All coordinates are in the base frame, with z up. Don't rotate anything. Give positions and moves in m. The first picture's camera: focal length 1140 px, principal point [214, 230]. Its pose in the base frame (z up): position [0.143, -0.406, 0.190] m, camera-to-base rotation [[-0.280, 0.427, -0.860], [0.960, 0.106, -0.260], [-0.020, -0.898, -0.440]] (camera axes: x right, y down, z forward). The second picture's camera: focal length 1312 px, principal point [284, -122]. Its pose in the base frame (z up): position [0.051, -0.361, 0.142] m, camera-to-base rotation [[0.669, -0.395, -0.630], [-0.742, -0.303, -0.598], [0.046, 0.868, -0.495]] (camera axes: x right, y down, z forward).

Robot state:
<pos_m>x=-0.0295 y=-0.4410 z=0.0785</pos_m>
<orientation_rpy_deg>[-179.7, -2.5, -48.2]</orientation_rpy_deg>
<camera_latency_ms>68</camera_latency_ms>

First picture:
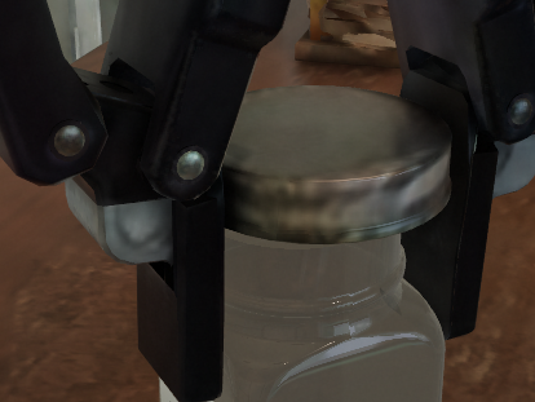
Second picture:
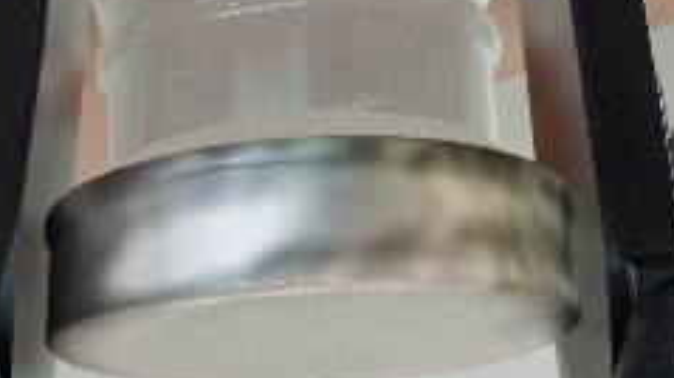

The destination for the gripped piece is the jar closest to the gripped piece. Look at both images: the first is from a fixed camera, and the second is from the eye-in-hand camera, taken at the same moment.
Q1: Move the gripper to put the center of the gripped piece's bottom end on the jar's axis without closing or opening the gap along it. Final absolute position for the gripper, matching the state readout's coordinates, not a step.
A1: x=-0.0340 y=-0.4451 z=0.0785
